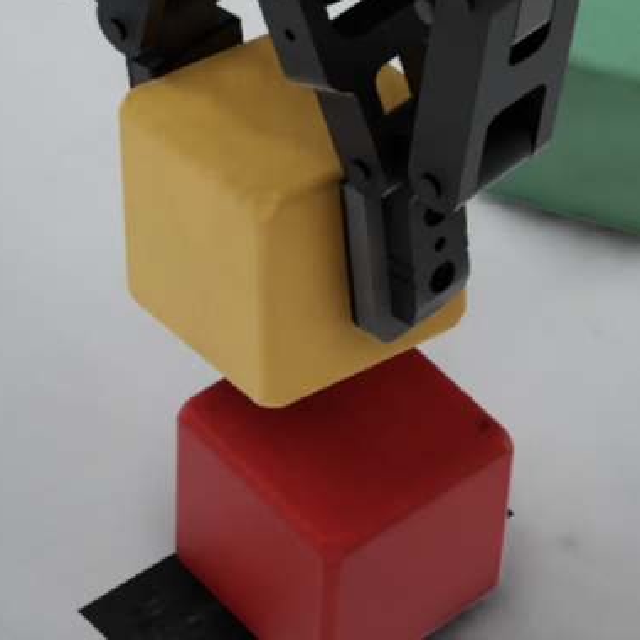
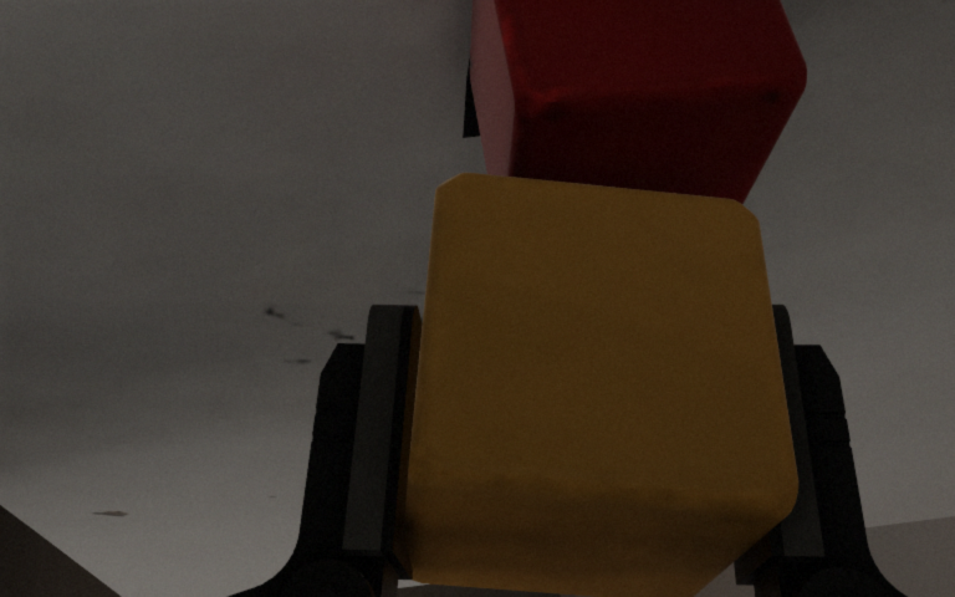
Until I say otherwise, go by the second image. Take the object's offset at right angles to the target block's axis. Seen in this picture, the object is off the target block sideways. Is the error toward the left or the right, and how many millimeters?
Toward the left, 15.4 mm
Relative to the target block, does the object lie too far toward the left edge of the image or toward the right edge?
It lies too far toward the left edge.
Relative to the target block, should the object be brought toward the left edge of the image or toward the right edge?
It should be brought toward the right edge.
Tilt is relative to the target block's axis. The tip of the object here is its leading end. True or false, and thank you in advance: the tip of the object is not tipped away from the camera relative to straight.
False
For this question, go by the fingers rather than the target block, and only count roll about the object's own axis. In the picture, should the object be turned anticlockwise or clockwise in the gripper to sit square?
anticlockwise
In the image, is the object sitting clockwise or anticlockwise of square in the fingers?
clockwise
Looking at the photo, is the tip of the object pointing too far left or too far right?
It's pointing too far right.
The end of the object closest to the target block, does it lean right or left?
It leans right.
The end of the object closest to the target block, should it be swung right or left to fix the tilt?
It should be swung left.
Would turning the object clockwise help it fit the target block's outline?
No.
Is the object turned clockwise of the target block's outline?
Yes.
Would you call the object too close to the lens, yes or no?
Yes
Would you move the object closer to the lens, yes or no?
No
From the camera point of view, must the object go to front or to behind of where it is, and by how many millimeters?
To behind, 4.8 mm
